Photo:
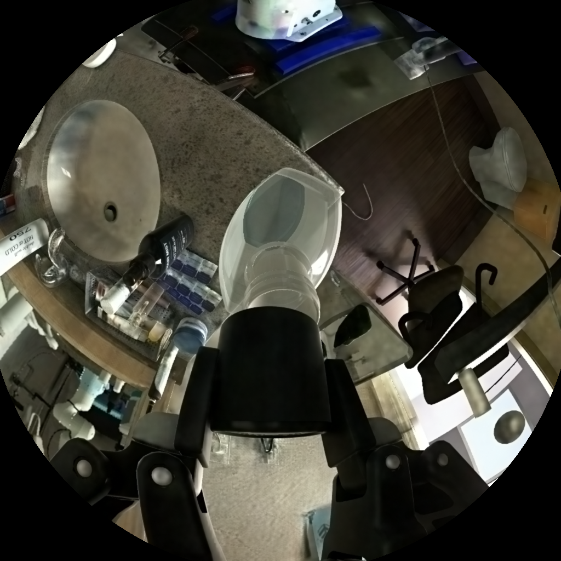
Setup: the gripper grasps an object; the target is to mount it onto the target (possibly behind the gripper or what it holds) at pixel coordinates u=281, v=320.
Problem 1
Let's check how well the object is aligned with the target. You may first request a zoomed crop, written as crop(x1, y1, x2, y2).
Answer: crop(160, 210, 420, 470)
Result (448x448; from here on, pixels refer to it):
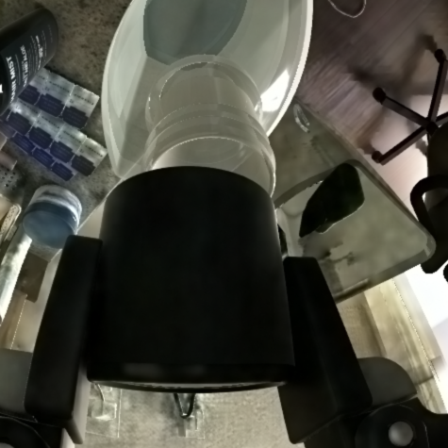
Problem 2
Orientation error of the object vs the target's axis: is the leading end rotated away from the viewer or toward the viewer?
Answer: toward
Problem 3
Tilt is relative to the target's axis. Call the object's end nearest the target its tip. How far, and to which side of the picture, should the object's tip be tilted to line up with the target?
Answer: 2° to the left
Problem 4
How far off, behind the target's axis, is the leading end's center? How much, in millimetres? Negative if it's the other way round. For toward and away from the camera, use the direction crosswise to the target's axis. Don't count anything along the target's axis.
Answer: 2
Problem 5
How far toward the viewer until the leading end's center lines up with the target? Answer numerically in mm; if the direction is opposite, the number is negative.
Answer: 2
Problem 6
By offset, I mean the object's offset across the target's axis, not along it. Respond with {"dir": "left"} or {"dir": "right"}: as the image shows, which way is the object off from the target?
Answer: {"dir": "left"}
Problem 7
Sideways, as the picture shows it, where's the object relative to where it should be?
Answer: Too far left
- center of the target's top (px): [210, 189]
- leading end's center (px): [189, 217]
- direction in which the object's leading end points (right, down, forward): [-0.02, -0.68, 0.73]
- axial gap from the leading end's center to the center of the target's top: 7 mm
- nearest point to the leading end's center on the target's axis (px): [211, 209]
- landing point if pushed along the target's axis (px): [188, 197]
